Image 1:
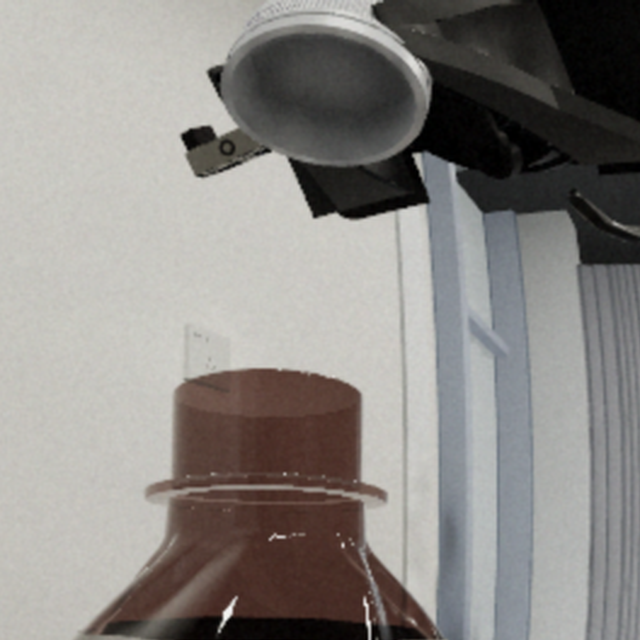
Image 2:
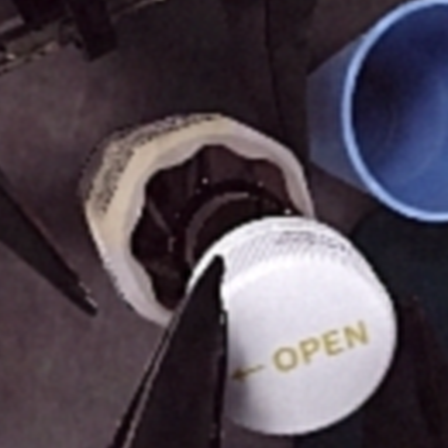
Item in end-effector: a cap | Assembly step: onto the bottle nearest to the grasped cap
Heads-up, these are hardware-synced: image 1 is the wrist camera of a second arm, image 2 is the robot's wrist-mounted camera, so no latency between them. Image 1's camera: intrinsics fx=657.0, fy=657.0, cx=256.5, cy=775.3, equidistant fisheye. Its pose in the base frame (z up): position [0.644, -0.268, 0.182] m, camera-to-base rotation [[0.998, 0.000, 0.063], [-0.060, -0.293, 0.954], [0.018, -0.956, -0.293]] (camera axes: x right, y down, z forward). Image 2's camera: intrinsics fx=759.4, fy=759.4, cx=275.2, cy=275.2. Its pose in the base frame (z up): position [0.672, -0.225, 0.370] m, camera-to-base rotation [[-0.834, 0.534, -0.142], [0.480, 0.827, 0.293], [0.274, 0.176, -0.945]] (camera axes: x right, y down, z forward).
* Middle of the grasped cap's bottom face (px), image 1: (322, 101)
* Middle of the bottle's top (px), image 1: (268, 395)
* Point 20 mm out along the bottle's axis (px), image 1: (270, 264)
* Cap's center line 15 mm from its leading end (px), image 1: (336, 54)
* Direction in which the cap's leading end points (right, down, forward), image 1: [-0.20, 0.97, 0.11]
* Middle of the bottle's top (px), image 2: (248, 252)
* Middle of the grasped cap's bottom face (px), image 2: (278, 304)
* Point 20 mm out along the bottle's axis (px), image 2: (272, 266)
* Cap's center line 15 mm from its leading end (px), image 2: (298, 351)
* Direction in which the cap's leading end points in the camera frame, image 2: [-0.18, -0.41, 0.89]
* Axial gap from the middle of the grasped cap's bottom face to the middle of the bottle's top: 50 mm
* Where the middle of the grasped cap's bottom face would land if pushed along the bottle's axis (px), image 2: (215, 256)
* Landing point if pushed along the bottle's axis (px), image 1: (323, 391)
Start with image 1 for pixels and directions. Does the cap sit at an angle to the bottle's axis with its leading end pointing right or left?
Left
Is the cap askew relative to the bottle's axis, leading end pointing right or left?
Left
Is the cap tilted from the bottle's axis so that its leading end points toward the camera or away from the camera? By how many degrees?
Toward, 11 degrees
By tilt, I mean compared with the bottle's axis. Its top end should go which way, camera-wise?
Toward the camera.
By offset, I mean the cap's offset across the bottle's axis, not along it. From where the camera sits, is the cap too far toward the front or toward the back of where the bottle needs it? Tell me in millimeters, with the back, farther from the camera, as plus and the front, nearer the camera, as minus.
-2 mm
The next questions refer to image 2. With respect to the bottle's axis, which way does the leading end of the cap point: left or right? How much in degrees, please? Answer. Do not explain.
Right, 5 degrees
